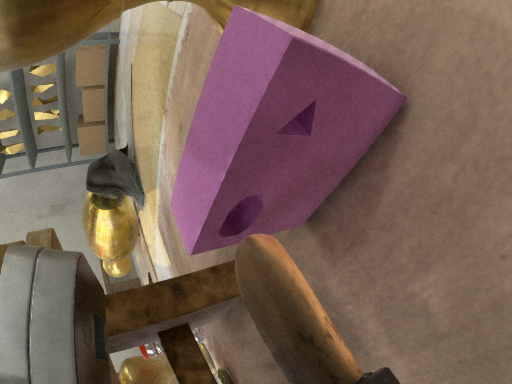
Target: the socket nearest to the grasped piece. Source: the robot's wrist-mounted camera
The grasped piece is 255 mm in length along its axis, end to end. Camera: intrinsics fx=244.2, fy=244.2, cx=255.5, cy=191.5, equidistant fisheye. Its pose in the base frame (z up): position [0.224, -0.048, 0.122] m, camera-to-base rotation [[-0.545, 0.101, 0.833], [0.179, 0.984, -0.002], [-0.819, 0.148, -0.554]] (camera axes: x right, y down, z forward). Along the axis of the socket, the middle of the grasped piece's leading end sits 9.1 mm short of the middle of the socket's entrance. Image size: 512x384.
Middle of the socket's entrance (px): (242, 217)
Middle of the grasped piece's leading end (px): (246, 238)
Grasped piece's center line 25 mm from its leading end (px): (273, 287)
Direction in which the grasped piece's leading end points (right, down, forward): [-0.46, -0.75, 0.47]
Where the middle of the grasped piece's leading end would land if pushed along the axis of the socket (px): (237, 222)
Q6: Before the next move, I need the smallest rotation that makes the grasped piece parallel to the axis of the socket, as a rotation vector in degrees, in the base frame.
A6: [0, 0, 0]
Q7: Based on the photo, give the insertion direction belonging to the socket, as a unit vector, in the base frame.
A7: [0.56, -0.83, 0.00]
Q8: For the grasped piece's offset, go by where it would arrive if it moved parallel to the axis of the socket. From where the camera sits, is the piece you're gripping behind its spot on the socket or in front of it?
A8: Behind
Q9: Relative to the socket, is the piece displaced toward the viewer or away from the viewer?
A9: Away from the viewer
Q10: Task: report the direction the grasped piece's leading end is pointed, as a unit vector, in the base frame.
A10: [0.57, -0.82, 0.01]
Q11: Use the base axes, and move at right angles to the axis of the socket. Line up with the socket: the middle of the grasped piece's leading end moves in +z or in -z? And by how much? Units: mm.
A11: 1 mm -z
